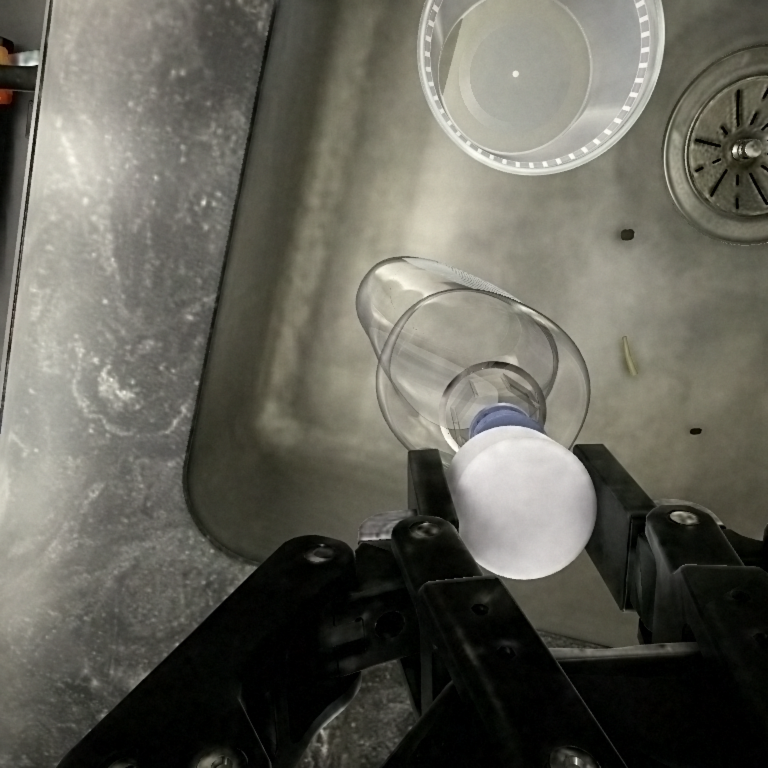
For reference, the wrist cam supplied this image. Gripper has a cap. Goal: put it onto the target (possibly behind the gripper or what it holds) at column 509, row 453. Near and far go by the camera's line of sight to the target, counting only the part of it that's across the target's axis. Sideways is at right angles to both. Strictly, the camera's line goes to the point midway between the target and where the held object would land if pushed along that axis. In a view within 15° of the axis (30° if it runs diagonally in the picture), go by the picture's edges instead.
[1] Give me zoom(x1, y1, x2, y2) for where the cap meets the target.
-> zoom(380, 370, 600, 590)
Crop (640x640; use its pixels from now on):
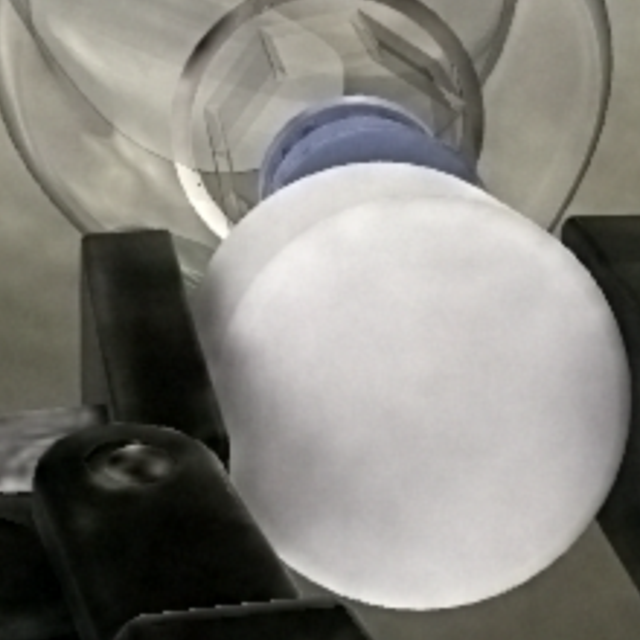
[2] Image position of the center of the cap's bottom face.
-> (376, 354)
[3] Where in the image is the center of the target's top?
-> (377, 242)
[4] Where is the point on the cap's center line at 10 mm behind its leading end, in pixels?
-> (403, 382)
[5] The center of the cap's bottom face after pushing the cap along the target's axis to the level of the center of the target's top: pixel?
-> (358, 306)
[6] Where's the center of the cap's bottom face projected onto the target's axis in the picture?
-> (397, 286)
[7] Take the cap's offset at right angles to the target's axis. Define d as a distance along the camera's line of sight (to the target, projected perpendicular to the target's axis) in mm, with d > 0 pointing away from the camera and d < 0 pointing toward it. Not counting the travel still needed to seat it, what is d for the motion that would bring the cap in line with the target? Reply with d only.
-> -5
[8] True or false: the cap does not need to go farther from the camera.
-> True
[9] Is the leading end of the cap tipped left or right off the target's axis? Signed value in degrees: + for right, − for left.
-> -7
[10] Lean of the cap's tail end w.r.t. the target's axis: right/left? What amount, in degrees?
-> 7° right
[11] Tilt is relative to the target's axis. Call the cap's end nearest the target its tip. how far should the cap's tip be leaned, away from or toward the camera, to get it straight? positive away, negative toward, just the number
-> -9°
